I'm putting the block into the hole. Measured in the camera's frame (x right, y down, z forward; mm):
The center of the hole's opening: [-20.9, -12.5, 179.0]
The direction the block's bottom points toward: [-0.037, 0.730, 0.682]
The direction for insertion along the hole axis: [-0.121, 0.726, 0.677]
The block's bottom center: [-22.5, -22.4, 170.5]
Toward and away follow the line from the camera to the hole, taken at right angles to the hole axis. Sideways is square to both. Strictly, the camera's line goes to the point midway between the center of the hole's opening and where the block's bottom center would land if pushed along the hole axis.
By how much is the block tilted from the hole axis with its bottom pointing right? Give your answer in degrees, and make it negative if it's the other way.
+4.8
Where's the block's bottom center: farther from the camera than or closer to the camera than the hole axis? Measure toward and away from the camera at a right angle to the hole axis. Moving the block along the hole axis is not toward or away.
Farther
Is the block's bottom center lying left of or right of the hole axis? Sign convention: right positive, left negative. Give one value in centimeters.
-0.31
